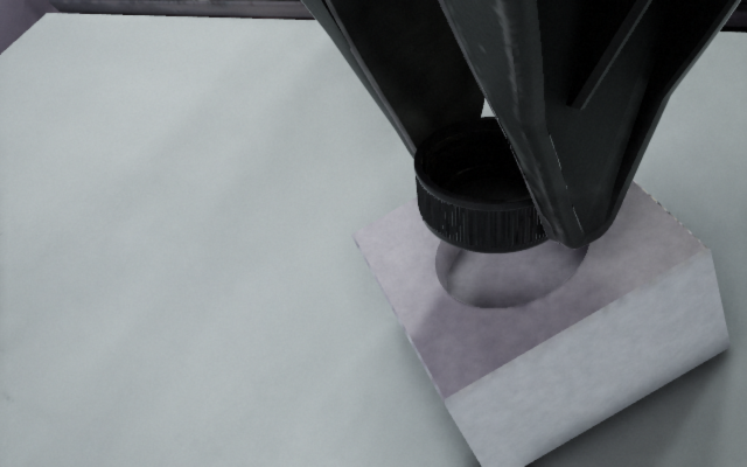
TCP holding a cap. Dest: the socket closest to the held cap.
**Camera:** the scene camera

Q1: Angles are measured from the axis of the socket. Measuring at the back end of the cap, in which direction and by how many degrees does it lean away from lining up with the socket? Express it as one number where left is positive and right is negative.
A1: -18°
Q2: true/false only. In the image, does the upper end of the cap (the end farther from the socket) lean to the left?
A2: false
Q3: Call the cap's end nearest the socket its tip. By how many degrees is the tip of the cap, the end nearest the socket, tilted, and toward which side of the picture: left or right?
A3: 18° to the left
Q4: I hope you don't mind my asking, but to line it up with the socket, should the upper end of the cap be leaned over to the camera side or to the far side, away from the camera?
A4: Camera side
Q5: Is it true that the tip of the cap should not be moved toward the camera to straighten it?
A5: Yes
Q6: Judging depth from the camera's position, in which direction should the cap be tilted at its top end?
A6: Toward the camera's position
